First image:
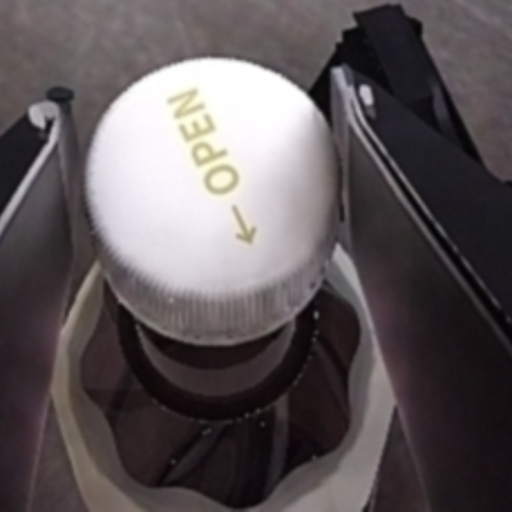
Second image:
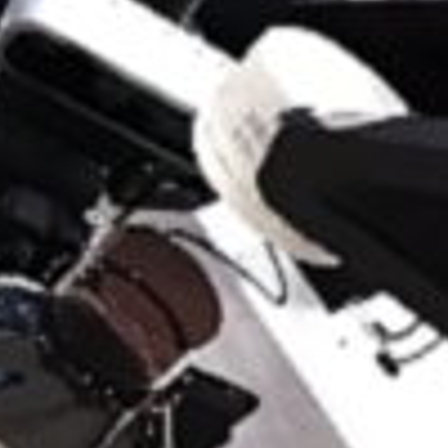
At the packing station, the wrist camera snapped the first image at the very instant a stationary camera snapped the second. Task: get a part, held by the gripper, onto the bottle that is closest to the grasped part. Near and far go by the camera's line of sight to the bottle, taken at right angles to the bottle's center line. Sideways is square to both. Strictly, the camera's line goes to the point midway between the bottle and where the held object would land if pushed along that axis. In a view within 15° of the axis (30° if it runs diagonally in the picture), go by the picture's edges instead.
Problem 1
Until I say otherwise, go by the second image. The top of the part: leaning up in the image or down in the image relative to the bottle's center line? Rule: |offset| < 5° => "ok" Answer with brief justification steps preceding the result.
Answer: Lower end at x=277, y=182
10 mm back along its center line: x=326, y=132
If it were straight, that would be at x=327, y=133
The difference has a component of 1.0 px up in the image
At about 7.44 px/mm, that's 1.0 / 7.44 = 0.1 mm
Its top leans asin(0.1 / 10) = 1° that way, so its lower end points down in the image
Answer: ok
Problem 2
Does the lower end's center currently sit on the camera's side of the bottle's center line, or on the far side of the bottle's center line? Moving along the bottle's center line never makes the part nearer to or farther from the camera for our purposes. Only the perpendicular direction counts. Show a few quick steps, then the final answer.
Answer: The second image: lower end at x=277, y=182, bottle at x=162, y=283
The first image: lower end at x=215, y=220, bottle at x=212, y=278
Let g be the gap along the axis, d the offset away from the second image's camera, and s the offset downward in the second image
s ≈ 1.4 mm
In the second image it looks 21.5 mm out along the axis: 0.81 g + 0.59 d = 21.5
In the first image it looks 1.4 mm across the axis (right is positive): 0.93 d - 0.38 s = 1.4
Solving: g = 25.0 mm, d = 2.1 mm
Answer: Far side
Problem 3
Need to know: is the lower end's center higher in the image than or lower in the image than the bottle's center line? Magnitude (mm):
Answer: 1.4 mm lower
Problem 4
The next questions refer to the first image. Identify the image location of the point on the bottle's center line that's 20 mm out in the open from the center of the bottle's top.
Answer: x=204, y=222
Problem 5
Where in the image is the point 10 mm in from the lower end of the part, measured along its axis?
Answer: x=212, y=185
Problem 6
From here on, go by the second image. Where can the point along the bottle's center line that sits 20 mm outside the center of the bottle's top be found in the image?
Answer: x=242, y=203
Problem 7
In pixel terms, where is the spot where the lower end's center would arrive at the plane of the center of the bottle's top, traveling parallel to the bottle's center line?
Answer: x=173, y=284
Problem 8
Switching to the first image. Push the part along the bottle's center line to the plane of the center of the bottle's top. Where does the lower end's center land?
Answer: x=224, y=291
